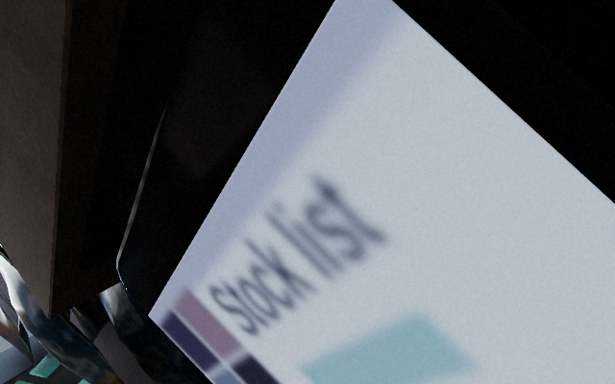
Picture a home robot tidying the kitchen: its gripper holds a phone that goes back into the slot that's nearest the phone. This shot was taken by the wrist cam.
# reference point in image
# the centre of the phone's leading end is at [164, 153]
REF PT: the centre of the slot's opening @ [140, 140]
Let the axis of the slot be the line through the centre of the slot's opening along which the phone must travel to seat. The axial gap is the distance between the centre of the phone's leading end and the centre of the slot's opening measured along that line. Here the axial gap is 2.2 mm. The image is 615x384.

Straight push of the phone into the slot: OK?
No. Tilt the phone's tail end 7° left and 4° toward the camera, pivoting on its leading end. Move the phone 1 mm left and 2 mm toward the camera. Then slide it straight in.
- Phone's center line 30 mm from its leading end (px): [317, 307]
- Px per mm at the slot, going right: 7.9
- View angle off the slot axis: 59°
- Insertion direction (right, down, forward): [-0.64, -0.76, 0.16]
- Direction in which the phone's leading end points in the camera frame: [-0.71, -0.70, 0.06]
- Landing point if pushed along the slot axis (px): [155, 141]
